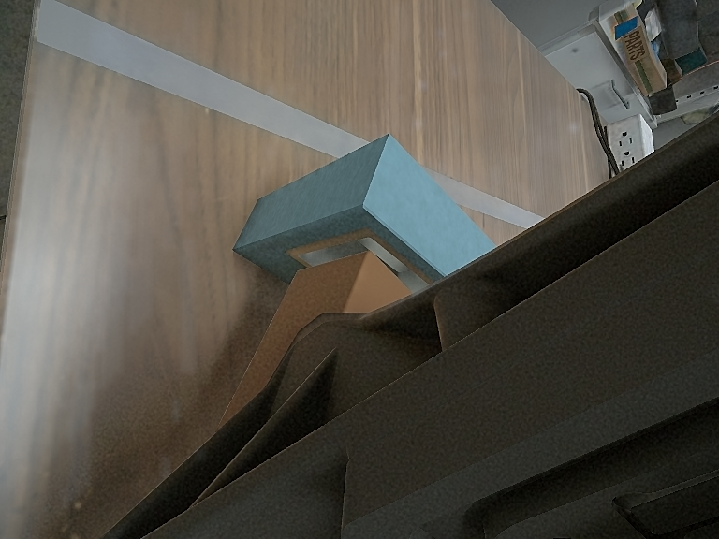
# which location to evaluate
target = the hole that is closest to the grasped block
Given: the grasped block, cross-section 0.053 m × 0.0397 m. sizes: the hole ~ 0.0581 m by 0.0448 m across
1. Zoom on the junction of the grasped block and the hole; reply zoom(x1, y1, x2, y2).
zoom(220, 100, 500, 380)
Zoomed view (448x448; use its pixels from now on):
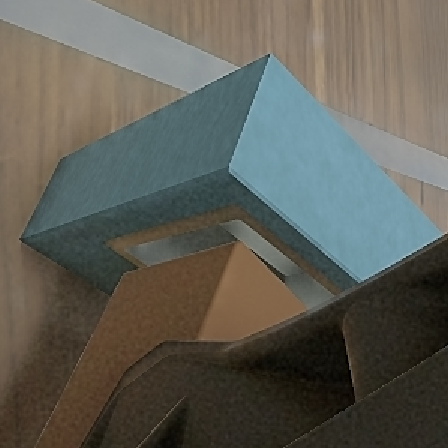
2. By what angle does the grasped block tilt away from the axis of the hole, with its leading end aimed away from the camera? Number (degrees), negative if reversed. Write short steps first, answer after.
If it were straight, the grasped block would be seen about 69° from end-on
It's seen about 61° from end-on
Its back end leans 69 - 61 = 8° towards the camera, so its leading end points away from the camera
=> 8
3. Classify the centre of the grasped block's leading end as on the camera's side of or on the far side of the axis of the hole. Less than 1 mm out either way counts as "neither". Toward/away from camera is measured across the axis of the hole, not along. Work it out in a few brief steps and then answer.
Leading end at (247, 320), hole at (254, 293)
Gap along the axis ≈ 10.0 mm
Pushed straight in, it lands at (258, 285)
Its miss has a component of 8.9 px towards the camera
Scale that way ≈ 1.56 px/mm
Offset = 8.9 / 1.56 = 5.7 mm
=> Camera's side
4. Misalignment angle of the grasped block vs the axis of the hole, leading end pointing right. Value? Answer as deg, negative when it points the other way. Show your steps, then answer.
Leading end at (247, 320)
10 mm back along its center line: (234, 354)
If it were straight, that would be at (235, 357)
The difference has a component of 1.5 px left
At about 4.16 px/mm, that's 1.5 / 4.16 = 0.4 mm
Its back end leans asin(0.4 / 10) = 2° that way, so its leading end points right
=> 2
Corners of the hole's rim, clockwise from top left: (122, 249), (239, 218), (387, 338), (264, 344)
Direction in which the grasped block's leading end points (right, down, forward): [0.32, -0.78, 0.54]
